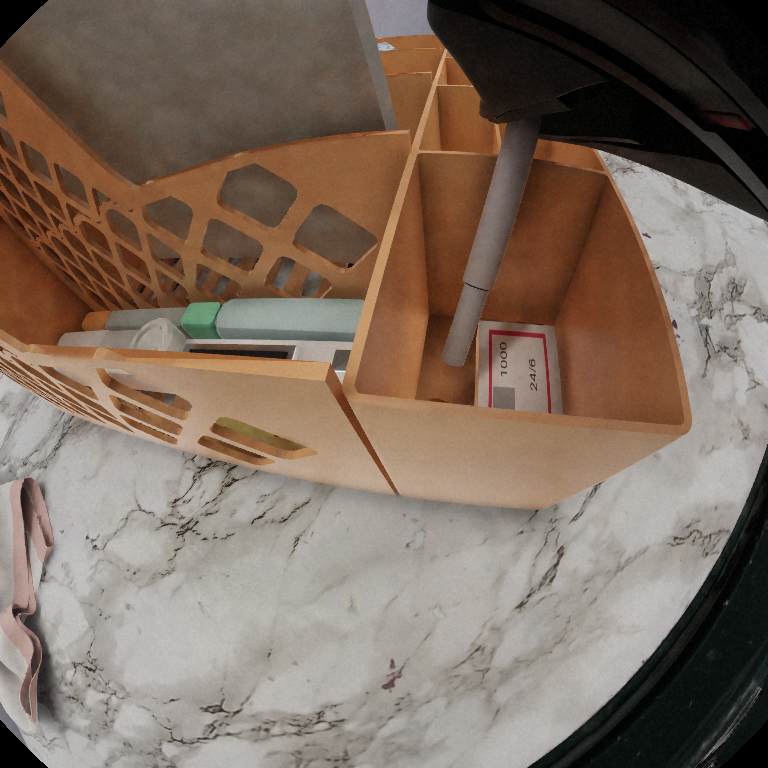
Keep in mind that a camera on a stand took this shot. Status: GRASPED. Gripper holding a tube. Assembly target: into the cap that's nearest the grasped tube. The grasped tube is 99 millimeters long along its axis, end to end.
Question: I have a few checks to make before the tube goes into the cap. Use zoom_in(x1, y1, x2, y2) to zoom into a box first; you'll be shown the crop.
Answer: zoom_in(330, 250, 540, 460)
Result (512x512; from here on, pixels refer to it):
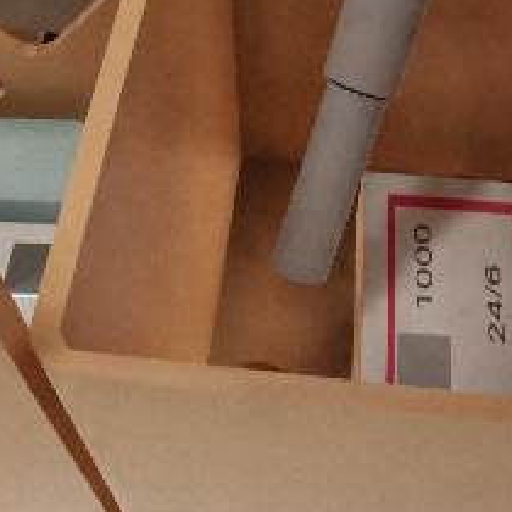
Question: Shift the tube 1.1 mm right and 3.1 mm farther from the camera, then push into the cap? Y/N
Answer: No. That move goes the wrong way. Swing the tube's back end 2° left and 9° farther from the camera, pivoting on its leading end. Move the tube 1.1 mm right and 3.1 mm closer to the camera. Then guide it straight in.
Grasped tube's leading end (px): (298, 270)
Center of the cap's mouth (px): (274, 376)
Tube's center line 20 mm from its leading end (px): (345, 129)
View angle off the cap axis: 69°
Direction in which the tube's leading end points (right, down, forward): [-0.22, 0.84, 0.49]
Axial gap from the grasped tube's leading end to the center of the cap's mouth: 14.2 mm
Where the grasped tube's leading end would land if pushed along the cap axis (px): (268, 366)
